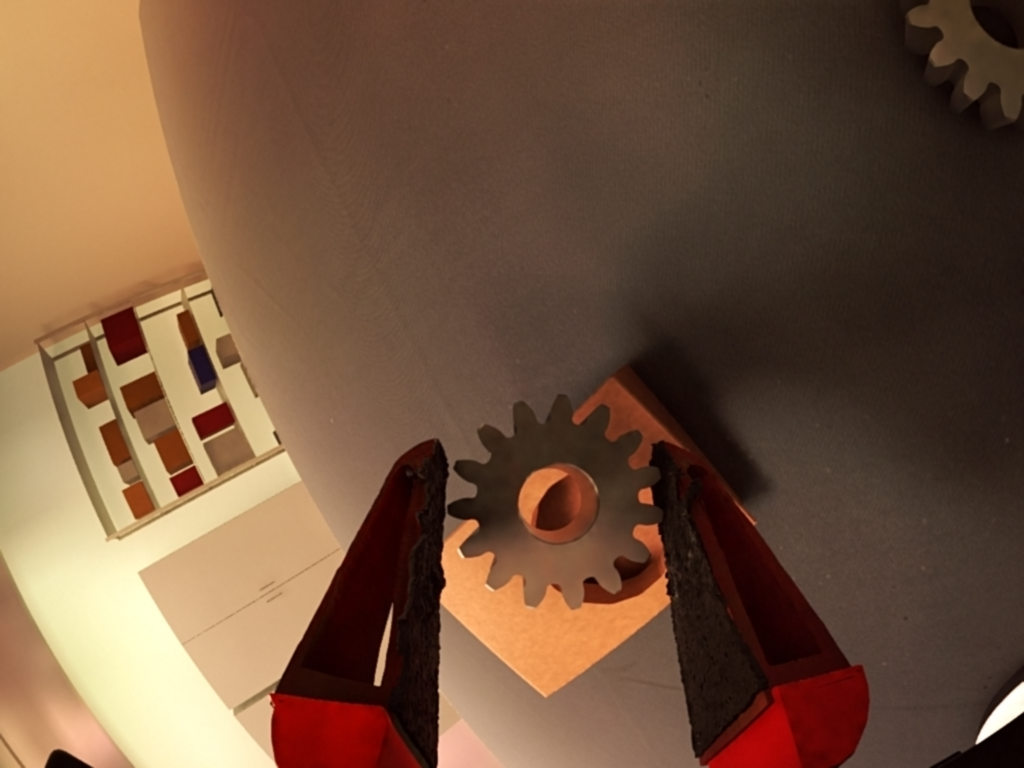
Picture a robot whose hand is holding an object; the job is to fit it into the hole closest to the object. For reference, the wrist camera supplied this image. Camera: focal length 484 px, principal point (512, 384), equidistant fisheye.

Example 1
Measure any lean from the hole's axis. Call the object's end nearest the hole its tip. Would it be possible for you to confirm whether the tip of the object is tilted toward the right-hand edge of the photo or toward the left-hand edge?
It is tilted toward the left-hand edge.
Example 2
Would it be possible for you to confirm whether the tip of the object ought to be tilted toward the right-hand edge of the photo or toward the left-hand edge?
It ought to be tilted toward the right-hand edge.
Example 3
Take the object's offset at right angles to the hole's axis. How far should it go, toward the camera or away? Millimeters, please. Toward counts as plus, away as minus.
-14.2 mm
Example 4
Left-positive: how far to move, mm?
-15.7 mm
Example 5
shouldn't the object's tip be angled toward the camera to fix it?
yes
